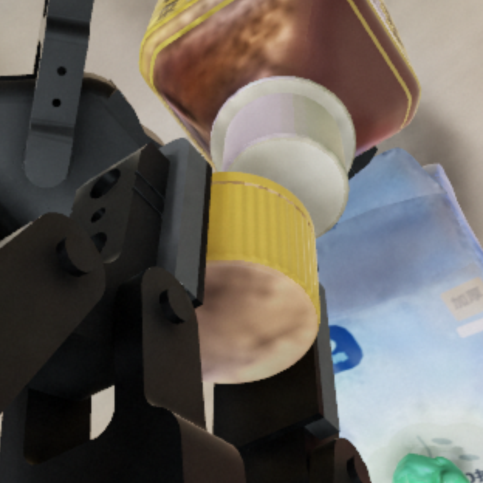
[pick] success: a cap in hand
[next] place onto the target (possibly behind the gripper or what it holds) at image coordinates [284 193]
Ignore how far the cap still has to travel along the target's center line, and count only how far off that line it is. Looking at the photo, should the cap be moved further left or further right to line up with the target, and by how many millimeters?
Further right, 10.5 mm
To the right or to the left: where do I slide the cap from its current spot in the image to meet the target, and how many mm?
To the right, 10.5 mm
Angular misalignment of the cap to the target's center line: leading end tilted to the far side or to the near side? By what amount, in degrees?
9 deg to the near side
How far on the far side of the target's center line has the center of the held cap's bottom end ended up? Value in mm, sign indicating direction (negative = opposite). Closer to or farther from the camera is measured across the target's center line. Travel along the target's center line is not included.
3.8
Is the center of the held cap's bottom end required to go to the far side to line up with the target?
no
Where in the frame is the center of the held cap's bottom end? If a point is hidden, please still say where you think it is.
[229, 238]
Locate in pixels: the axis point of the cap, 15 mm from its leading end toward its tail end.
[227, 296]
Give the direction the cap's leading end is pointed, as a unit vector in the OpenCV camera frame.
[0.00, -0.62, 0.78]
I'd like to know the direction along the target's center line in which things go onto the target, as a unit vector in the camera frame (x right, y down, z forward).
[0.02, -0.49, 0.87]
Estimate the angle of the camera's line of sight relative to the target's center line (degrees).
29
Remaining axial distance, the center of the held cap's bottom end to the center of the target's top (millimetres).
10.9 mm
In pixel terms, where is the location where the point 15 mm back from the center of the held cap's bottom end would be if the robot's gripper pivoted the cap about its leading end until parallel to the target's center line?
[225, 285]
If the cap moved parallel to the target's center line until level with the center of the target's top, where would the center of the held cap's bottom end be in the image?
[231, 209]
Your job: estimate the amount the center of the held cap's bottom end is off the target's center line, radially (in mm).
11.2
